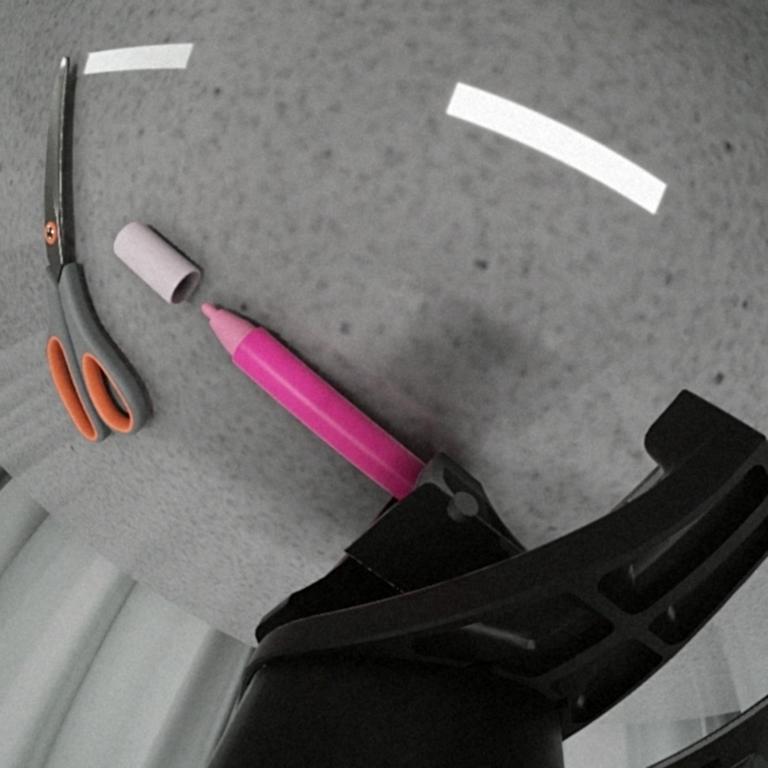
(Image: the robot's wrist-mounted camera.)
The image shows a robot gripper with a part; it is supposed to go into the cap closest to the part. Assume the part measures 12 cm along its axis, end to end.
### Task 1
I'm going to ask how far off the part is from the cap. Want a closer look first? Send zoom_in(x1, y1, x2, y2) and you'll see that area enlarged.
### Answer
zoom_in(150, 230, 280, 360)
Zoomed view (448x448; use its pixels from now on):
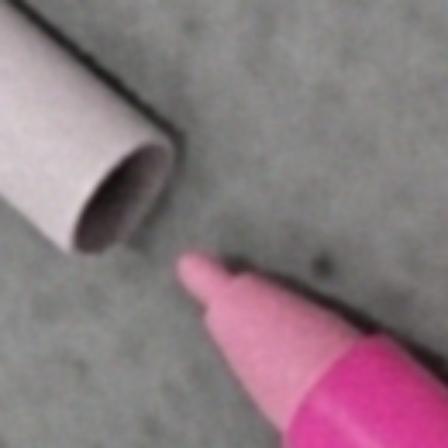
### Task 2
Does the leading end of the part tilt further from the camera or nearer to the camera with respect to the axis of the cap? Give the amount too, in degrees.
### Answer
Further, 4°
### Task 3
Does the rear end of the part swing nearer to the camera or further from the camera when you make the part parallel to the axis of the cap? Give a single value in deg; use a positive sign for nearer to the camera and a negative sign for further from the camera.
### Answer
-4
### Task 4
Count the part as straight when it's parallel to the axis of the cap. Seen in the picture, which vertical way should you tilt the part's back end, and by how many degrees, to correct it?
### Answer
Up, 2°
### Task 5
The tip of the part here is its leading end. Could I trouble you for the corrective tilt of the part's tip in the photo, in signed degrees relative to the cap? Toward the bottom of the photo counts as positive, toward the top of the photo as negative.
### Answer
+2°
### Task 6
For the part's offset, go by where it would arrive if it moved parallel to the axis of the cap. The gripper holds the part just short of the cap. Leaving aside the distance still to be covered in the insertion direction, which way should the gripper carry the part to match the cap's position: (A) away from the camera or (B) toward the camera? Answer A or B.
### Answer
B
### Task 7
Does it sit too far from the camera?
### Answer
Yes.
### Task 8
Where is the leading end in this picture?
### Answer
(186, 260)
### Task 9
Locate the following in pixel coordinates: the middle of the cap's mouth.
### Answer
(122, 199)
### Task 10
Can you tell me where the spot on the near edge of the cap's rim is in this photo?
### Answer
(101, 180)
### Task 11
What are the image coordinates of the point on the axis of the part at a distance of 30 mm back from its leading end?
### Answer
(387, 439)
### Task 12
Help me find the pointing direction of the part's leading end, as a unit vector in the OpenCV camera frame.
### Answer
[-0.77, -0.64, -0.05]
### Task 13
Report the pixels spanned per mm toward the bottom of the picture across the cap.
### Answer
9.5
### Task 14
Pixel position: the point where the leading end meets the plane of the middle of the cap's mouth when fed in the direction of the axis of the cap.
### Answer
(123, 206)
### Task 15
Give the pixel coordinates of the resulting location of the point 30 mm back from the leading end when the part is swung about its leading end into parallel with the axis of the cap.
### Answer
(396, 434)
